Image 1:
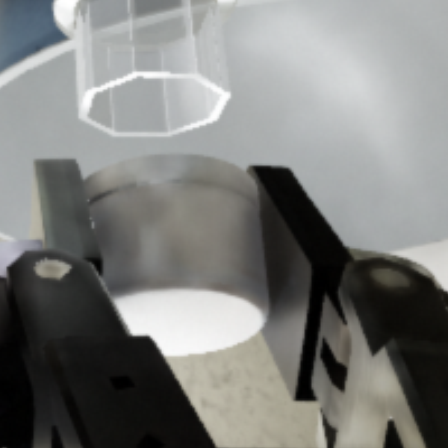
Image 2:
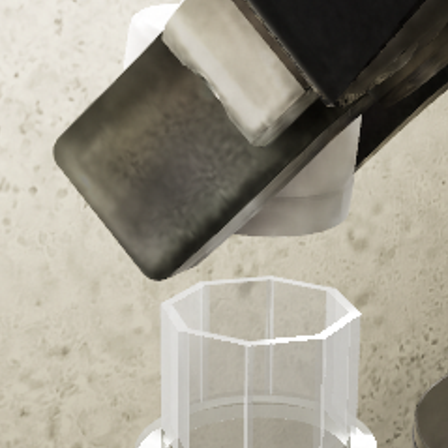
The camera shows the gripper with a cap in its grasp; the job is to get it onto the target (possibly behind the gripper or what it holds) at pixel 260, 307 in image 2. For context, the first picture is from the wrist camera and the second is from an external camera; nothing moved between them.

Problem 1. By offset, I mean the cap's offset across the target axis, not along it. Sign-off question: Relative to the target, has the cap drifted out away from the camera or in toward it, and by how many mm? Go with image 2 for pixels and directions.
Out away from the camera, 0.8 mm
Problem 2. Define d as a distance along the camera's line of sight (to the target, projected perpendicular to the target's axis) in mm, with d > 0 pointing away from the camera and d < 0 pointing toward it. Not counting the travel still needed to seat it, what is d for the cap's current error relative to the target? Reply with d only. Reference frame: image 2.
0.8
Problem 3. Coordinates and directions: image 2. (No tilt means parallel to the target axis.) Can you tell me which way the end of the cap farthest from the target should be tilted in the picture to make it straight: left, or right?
Left
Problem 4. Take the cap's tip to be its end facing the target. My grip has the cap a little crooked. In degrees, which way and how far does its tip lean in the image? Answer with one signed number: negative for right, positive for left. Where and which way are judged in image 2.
8°
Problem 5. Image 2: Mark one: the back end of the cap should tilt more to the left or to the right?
left
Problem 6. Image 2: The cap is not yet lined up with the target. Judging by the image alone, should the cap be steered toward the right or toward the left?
Toward the right
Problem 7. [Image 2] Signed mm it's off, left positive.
4.0 mm
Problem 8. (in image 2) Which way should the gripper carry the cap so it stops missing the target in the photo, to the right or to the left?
It should carry it to the right.
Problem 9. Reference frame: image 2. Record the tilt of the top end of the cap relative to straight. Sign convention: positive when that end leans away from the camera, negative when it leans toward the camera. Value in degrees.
-3°
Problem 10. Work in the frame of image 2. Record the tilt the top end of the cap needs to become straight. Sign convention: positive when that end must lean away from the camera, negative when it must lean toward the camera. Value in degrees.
3°
